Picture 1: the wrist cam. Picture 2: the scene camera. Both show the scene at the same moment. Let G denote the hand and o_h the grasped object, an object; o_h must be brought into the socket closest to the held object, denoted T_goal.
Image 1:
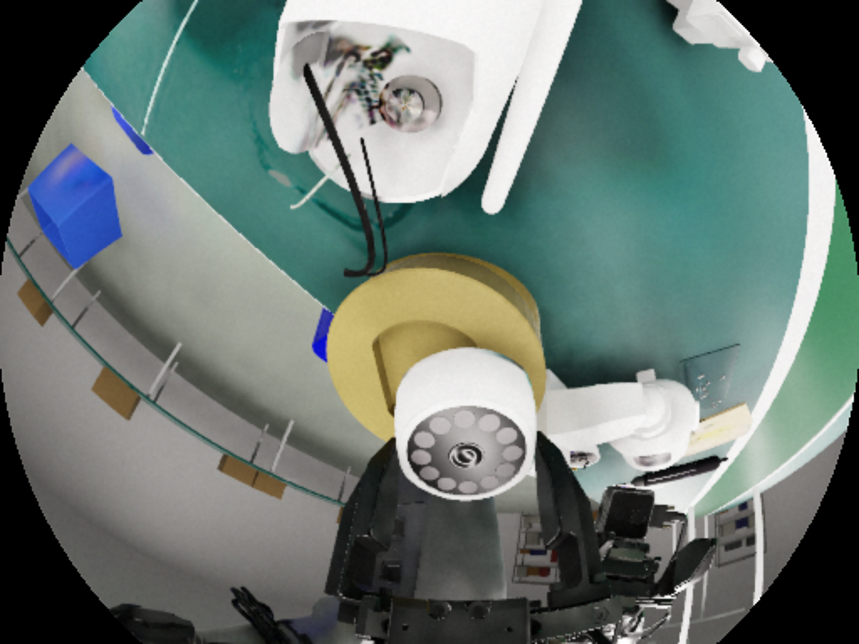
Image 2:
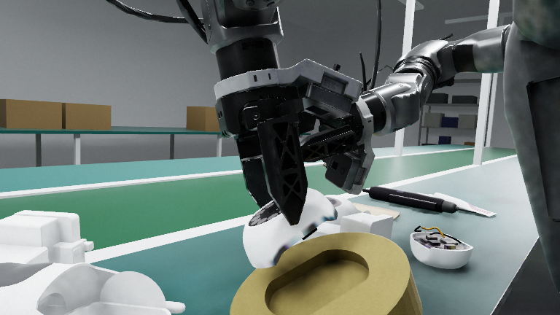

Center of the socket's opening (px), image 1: x=427, y=383
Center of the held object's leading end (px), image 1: x=466, y=420
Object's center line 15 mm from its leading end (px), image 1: x=466, y=437
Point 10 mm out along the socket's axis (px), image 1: x=423, y=392
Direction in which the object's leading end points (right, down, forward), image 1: [0.11, -0.25, 0.96]
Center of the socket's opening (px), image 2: x=315, y=280
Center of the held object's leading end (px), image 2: x=294, y=236
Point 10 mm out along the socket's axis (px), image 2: x=311, y=269
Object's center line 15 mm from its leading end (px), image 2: x=285, y=221
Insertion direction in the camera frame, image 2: [0.34, 0.91, 0.22]
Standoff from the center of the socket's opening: 2.71 cm
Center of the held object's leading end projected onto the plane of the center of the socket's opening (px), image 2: x=305, y=264
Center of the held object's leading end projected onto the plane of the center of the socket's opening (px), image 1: x=472, y=390

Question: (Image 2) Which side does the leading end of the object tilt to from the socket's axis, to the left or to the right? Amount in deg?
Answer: 10 degrees right

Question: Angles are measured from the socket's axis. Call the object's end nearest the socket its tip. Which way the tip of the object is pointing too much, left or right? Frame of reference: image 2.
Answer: It points too much to the right.

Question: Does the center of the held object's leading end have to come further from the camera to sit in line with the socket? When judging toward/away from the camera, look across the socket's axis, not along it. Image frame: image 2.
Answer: No

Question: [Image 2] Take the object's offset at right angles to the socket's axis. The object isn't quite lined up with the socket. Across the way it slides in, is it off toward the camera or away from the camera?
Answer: away

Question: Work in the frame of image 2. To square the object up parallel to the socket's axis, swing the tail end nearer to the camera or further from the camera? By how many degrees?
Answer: 6 degrees nearer

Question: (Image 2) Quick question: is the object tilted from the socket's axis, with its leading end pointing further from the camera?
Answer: No

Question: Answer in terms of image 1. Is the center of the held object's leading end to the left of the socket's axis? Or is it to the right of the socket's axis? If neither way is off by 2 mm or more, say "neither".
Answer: Right

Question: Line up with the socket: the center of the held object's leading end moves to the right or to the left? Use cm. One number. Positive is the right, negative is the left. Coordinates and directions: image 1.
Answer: -2.74
